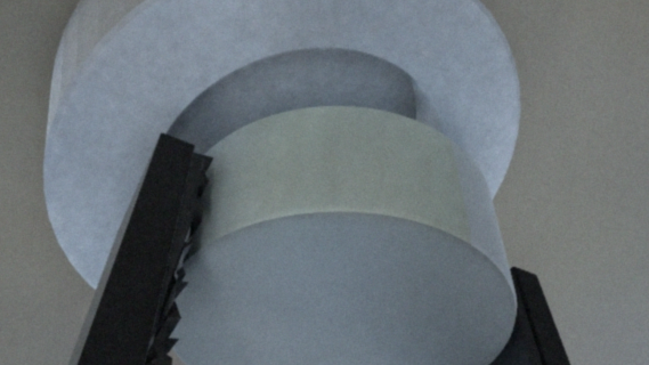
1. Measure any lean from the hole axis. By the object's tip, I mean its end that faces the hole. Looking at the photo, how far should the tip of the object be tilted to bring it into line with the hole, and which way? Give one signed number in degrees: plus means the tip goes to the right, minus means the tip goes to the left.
-17°
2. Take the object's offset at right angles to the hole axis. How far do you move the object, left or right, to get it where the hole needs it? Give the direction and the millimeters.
2.6 mm left
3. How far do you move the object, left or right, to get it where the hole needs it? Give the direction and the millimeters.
2.6 mm left
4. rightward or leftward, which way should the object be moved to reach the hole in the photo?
leftward
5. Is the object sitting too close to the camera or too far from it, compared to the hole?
Too far
